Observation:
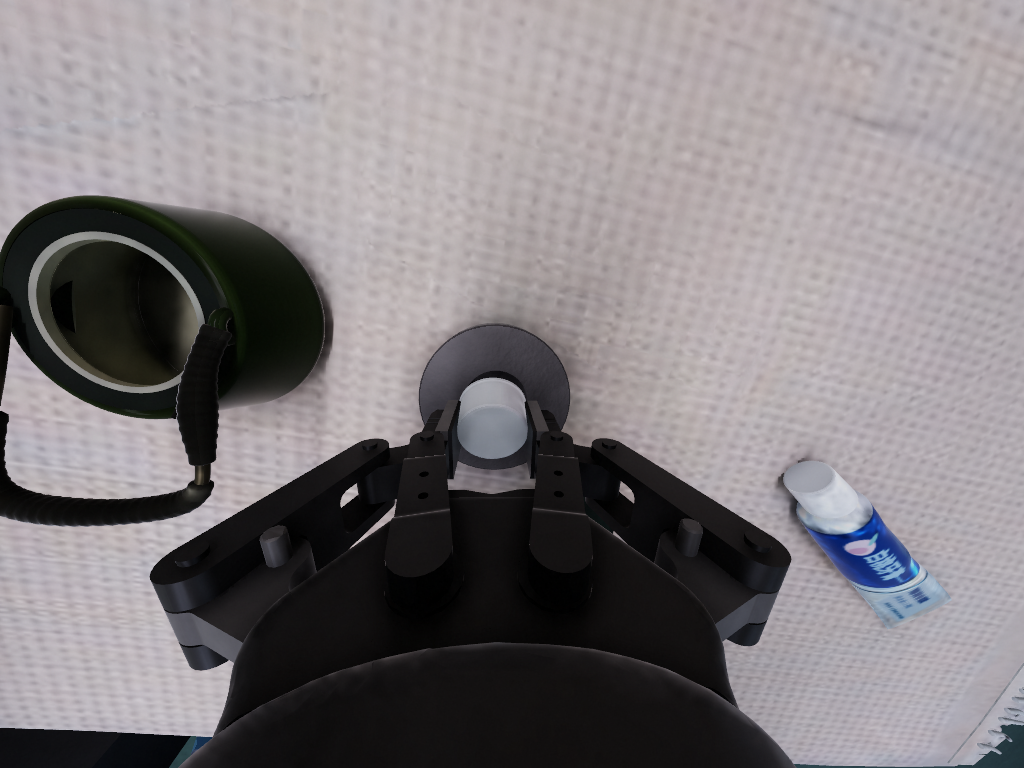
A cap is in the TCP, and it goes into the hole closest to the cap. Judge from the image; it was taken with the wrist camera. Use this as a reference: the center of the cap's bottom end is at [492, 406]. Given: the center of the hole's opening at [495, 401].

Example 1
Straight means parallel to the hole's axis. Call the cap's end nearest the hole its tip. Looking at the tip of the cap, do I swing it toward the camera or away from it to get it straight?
Away
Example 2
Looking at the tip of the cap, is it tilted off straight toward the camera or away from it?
Toward
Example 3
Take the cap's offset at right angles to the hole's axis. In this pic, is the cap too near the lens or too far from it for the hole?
Too near
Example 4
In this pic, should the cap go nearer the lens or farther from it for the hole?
Farther
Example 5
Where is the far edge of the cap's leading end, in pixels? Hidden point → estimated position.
[494, 431]
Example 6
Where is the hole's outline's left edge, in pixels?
[464, 403]
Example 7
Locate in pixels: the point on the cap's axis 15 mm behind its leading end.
[492, 425]
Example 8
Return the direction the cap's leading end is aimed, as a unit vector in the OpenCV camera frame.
[-0.05, -0.53, 0.85]
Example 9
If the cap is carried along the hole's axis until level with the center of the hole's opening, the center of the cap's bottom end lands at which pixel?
[492, 398]
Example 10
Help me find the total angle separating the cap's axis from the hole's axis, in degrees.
18°
